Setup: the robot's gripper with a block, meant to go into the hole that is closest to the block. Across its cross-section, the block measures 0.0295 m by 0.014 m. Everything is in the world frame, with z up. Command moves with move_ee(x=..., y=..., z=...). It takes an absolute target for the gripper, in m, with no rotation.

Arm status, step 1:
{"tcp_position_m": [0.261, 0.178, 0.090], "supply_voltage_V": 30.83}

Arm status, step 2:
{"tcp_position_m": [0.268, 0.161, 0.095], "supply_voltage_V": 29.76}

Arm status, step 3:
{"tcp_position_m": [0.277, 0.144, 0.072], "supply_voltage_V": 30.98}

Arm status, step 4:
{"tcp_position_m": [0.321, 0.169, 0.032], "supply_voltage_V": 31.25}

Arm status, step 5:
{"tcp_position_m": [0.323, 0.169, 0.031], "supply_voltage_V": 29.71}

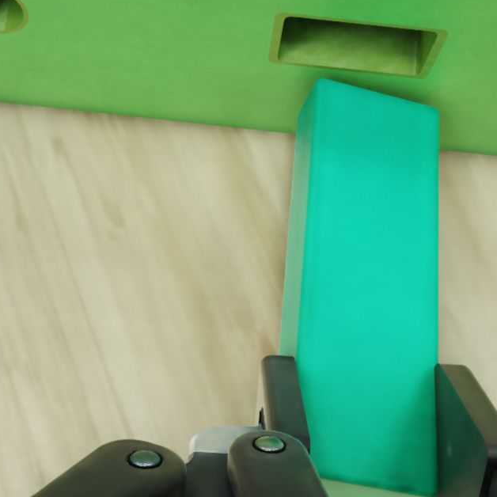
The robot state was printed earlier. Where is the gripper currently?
[0.323, 0.169, 0.031]
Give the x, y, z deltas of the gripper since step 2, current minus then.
[0.055, 0.008, -0.064]
